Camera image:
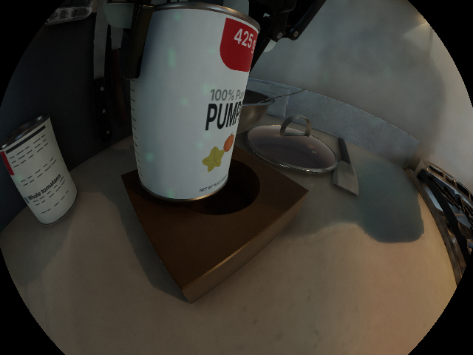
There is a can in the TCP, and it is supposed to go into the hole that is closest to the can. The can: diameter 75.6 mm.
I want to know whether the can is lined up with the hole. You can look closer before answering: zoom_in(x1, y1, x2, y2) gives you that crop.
zoom_in(30, 0, 320, 290)
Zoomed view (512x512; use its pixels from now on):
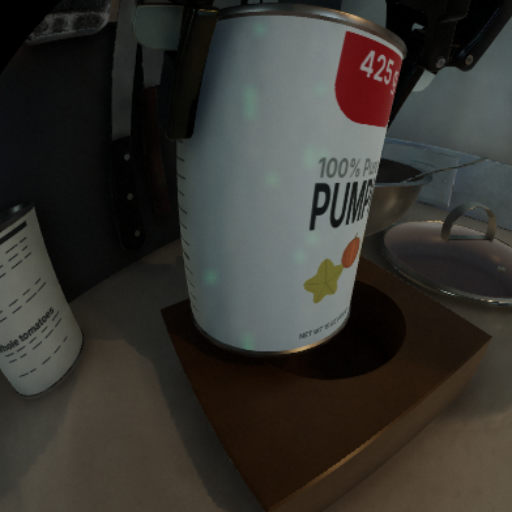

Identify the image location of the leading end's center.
[270, 299]

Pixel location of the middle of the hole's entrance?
[326, 317]

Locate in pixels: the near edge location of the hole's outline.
[336, 379]

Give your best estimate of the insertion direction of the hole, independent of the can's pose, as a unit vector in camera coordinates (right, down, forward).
[-0.11, 0.79, 0.61]

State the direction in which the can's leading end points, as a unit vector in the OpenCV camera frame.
[-0.19, 0.78, 0.59]

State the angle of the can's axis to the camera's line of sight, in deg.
54

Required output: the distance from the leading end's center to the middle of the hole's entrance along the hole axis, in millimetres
7.4

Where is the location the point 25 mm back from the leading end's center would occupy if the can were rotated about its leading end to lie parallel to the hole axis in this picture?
[266, 251]

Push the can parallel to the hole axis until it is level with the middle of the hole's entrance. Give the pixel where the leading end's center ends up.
[271, 312]

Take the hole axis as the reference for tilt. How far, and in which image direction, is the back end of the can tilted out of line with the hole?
5° to the right

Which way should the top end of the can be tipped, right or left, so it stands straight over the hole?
It should be tipped left.

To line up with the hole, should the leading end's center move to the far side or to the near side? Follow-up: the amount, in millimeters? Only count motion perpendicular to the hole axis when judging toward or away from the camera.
5.4 mm to the near side

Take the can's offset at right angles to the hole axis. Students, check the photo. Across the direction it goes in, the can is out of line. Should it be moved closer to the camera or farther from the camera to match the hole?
Closer

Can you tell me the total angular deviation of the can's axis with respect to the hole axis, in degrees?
5
